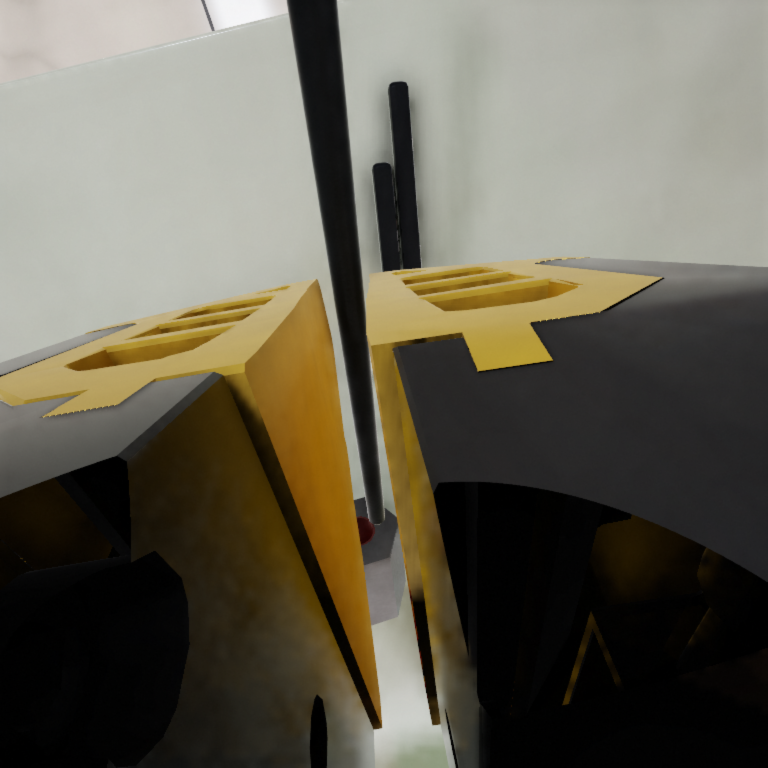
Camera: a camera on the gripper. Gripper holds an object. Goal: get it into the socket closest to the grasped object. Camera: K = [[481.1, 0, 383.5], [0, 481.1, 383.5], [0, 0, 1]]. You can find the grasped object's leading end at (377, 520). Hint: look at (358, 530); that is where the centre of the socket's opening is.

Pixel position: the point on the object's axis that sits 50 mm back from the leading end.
(358, 371)

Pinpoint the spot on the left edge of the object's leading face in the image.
(369, 522)

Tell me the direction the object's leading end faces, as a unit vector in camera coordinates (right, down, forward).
[0.07, 0.79, 0.61]

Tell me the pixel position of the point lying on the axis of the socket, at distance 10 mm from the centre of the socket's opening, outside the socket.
(354, 512)

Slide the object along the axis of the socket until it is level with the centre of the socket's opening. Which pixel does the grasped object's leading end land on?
(381, 550)

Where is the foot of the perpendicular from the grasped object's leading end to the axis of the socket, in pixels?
(352, 500)

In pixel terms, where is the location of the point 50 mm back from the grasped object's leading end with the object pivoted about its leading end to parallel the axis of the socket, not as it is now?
(355, 385)

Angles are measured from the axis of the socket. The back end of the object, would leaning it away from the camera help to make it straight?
No

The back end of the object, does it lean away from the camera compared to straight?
Yes

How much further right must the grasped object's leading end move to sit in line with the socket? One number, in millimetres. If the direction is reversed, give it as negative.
-5.7

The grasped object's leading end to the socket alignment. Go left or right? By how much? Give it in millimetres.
Left, 5.7 mm

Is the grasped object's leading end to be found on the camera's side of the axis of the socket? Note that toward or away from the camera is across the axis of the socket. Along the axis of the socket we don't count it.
Yes
